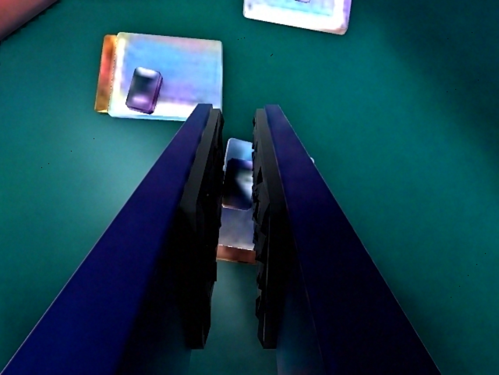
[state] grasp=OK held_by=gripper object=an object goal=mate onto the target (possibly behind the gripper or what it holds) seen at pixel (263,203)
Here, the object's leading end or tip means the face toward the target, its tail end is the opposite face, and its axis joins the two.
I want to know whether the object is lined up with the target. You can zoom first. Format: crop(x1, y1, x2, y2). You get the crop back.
crop(90, 60, 390, 360)
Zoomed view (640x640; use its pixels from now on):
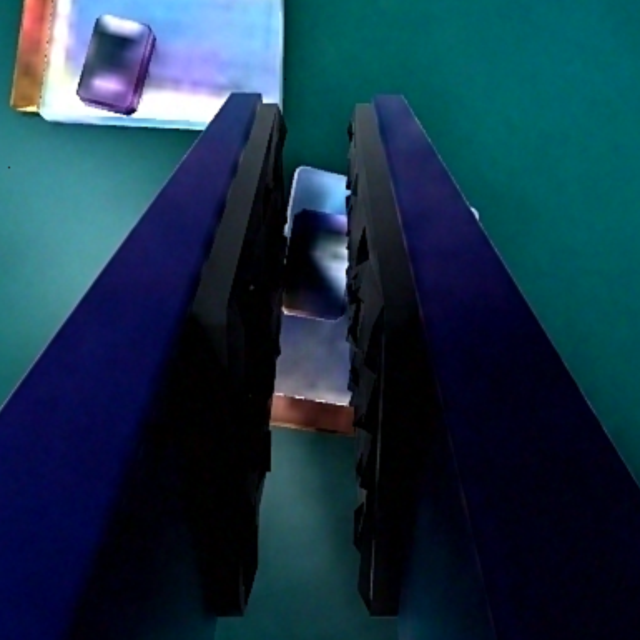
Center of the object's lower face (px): (319, 266)
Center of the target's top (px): (370, 306)
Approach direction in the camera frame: [-0.07, 0.11, 0.99]
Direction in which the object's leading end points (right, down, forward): [-0.02, 0.14, 0.99]

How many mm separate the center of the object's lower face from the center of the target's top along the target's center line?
Unclear when looking along the axis: probably 7 to 19 mm. A side view would help.
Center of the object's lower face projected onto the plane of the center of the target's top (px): (315, 277)
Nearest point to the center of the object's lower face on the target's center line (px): (381, 299)

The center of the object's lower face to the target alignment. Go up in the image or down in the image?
Down

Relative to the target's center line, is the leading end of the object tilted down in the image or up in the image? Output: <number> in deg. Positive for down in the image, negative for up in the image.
1.8

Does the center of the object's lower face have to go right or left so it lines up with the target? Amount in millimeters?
Right, 8 mm

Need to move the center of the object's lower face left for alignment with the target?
No
